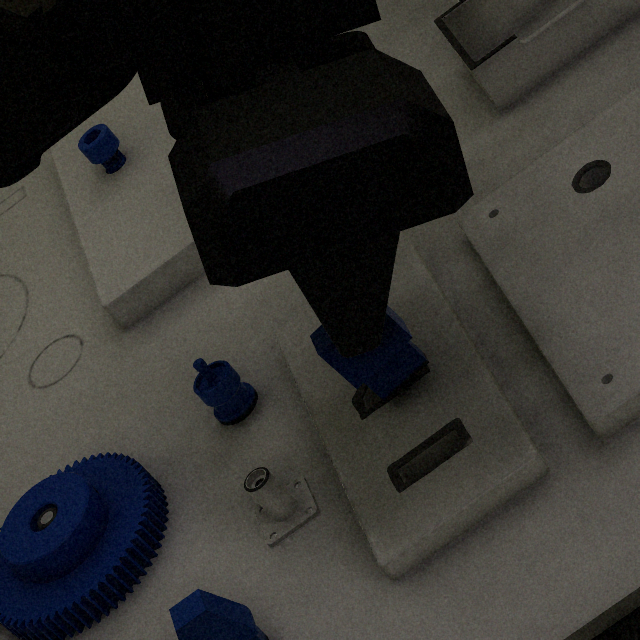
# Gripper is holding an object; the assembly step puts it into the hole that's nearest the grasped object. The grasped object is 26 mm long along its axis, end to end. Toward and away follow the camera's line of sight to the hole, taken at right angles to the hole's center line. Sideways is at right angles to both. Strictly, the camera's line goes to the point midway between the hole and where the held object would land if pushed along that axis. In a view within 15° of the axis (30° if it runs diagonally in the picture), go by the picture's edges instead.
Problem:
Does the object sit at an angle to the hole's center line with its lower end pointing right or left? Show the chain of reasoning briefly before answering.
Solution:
Lower end at (404, 376)
10 mm back along its center line: (380, 354)
If it were straight, that would be at (385, 353)
The difference has a component of 4.3 px left
At about 3.62 px/mm, that's 4.3 / 3.62 = 1.2 mm
Its back end leans asin(1.2 / 10) = 7° that way, so its lower end points right
Final answer: Right
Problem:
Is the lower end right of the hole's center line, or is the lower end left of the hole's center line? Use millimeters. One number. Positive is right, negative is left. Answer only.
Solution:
4.4
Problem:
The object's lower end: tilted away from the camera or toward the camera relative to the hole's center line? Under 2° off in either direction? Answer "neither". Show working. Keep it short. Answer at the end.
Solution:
Lower end at (404, 376)
10 mm back along its center line: (380, 354)
If it were straight, that would be at (385, 353)
The difference has a component of 3.1 px away from the camera
At about 2.13 px/mm, that's 3.1 / 2.13 = 1.5 mm
Its back end leans asin(1.5 / 10) = 9° that way, so its lower end points toward the camera
Final answer: Toward
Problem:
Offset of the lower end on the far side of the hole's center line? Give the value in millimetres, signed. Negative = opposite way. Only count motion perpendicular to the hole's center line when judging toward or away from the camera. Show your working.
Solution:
Lower end at (404, 376), hole at (388, 381)
Gap along the axis ≈ 3.1 mm
Pushed straight in, it lands at (410, 383)
Its miss has a component of 15.1 px toward the camera
Scale that way ≈ 2.14 px/mm
Offset = 15.1 / 2.14 = 7.1 mm
Final answer: -7.1
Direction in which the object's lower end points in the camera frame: [0.67, 0.60, 0.43]
